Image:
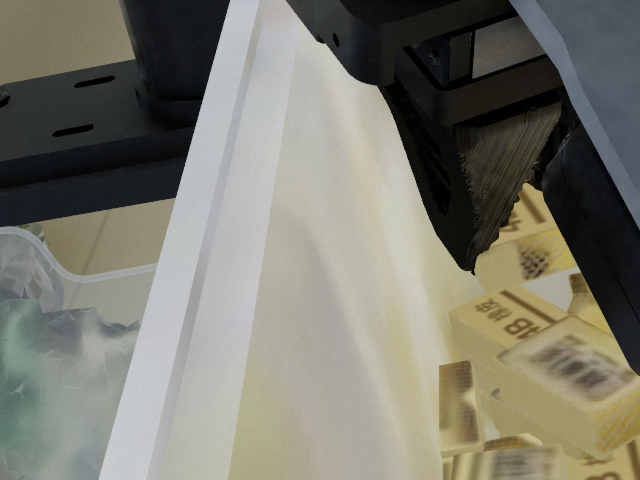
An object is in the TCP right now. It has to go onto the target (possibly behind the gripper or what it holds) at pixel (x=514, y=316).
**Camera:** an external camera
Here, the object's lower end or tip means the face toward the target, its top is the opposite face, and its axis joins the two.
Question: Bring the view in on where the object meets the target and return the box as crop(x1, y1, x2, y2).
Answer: crop(370, 140, 640, 410)
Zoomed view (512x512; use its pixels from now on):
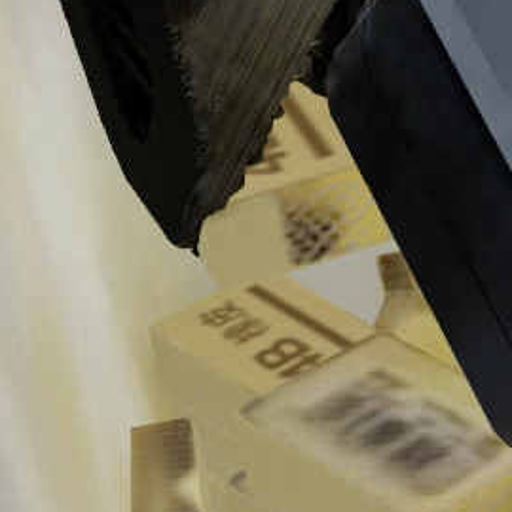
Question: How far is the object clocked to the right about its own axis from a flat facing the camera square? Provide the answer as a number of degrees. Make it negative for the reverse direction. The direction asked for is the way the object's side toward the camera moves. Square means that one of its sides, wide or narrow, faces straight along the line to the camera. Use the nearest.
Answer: 12
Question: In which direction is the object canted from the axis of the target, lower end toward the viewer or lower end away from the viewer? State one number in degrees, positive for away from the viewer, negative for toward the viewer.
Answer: 1
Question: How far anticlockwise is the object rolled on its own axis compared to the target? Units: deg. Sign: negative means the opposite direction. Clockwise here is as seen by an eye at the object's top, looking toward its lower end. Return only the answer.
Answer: -18
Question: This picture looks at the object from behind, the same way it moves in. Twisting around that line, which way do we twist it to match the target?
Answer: Counterclockwise.
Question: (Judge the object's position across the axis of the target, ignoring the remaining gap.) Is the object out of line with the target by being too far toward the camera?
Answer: No
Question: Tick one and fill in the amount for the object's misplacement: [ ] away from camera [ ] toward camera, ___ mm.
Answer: Away from camera, 3 mm
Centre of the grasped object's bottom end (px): [267, 204]
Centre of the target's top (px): [273, 334]
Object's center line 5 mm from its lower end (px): [259, 167]
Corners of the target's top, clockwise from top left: [142, 325], [268, 260], [409, 343], [278, 413]
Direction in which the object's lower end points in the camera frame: [0.23, 0.85, 0.48]
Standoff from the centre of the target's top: 16 mm
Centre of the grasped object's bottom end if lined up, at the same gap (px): [250, 220]
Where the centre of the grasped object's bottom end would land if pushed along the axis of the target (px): [290, 317]
